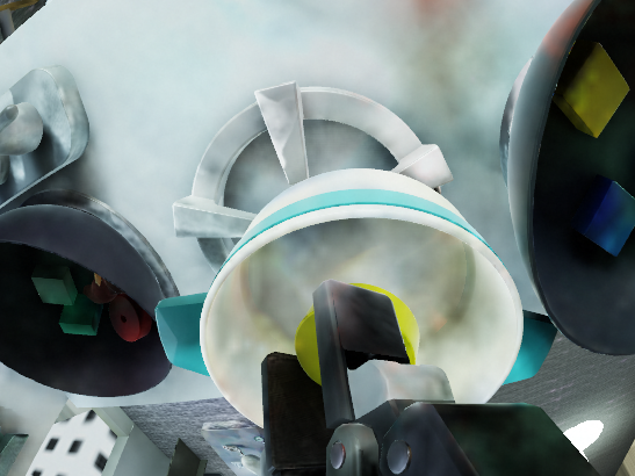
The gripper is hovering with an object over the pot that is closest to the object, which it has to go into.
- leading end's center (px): (362, 332)
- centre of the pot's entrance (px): (364, 366)
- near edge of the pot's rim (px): (353, 218)
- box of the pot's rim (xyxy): [205, 218, 517, 449]
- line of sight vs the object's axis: 38°
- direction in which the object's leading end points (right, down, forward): [0.23, -0.36, 0.90]
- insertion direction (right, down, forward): [-0.04, -0.43, 0.90]
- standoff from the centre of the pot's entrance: 5.8 mm
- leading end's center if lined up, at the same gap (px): (364, 377)
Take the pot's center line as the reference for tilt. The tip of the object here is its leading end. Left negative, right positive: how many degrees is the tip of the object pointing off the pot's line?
16°
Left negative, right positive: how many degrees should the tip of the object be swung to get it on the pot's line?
-16°
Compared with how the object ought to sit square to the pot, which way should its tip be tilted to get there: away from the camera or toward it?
Toward it
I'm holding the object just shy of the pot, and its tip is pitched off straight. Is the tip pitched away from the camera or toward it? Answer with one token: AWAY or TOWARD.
AWAY
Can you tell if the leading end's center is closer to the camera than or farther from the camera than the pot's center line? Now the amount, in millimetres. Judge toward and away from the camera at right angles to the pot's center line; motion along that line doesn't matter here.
closer, 22.0 mm
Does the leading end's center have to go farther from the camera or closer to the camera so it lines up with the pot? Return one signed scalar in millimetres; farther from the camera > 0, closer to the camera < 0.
22.0
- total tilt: 16°
